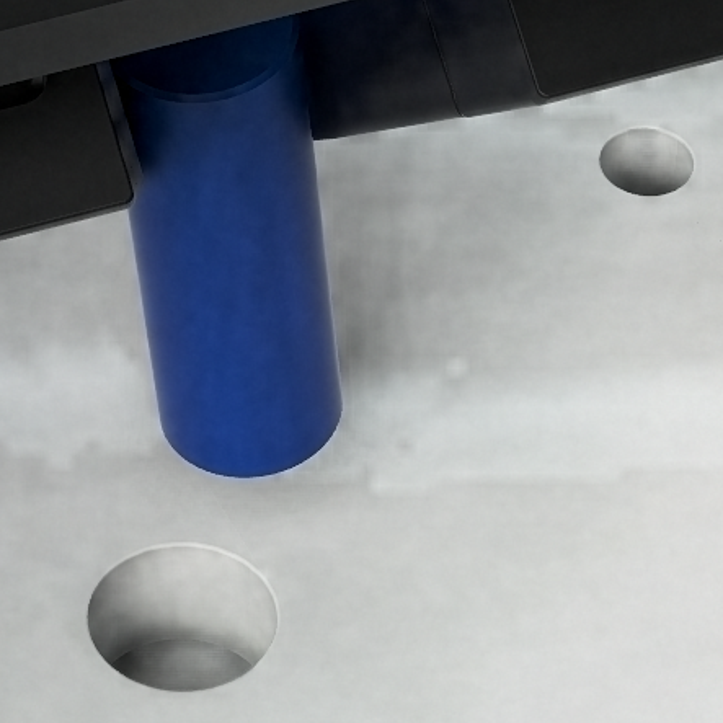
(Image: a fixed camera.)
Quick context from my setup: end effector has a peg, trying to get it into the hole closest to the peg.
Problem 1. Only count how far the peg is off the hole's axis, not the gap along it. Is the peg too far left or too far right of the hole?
right
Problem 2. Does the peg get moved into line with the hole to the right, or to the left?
left
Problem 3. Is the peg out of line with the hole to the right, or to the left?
right
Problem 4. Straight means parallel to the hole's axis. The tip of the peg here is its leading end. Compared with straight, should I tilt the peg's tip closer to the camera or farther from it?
Closer to the camera.
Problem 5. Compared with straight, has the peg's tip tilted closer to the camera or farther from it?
Farther from the camera.
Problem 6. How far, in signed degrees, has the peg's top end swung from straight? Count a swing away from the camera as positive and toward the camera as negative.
-1.9°
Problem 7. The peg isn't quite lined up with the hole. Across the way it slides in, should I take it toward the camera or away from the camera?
toward
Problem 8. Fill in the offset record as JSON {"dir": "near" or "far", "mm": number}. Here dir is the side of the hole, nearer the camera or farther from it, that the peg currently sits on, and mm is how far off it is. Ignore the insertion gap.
{"dir": "far", "mm": 5.8}
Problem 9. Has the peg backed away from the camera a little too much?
Yes
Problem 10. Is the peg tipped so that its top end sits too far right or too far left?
left
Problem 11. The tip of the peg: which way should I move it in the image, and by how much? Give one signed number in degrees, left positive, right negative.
6.0°
